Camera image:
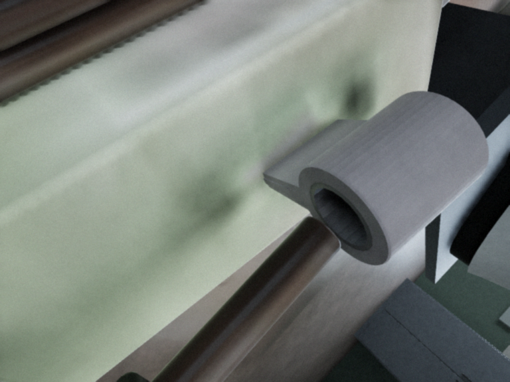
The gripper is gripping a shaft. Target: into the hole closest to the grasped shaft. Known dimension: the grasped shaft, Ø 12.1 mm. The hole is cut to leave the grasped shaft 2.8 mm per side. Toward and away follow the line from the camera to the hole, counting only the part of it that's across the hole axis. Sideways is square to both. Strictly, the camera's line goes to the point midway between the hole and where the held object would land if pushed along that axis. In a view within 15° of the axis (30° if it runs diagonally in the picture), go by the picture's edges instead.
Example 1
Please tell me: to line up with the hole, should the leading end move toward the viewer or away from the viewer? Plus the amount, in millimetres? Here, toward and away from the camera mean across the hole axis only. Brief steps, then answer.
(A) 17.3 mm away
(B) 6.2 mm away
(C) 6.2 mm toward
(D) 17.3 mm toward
Leading end at (324, 230), hole at (338, 217)
Gap along the axis ≈ 3.0 mm
Pushed straight in, it lands at (332, 224)
Its miss has a component of 9.3 px away from the viewer
Scale that way ≈ 1.5 px/mm
Offset = 9.3 / 1.5 = 6.2 mm
Answer: C

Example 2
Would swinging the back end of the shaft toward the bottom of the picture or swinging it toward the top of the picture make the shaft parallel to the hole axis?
up

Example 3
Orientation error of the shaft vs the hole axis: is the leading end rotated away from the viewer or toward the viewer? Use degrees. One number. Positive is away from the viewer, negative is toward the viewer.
-5

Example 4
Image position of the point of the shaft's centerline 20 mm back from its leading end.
(272, 287)

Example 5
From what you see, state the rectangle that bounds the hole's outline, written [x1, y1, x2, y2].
[314, 188, 366, 245]

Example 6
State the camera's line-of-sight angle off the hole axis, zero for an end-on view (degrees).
67

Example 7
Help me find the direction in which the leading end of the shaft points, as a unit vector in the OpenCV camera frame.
[0.69, -0.69, 0.22]

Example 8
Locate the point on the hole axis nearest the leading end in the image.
(330, 224)
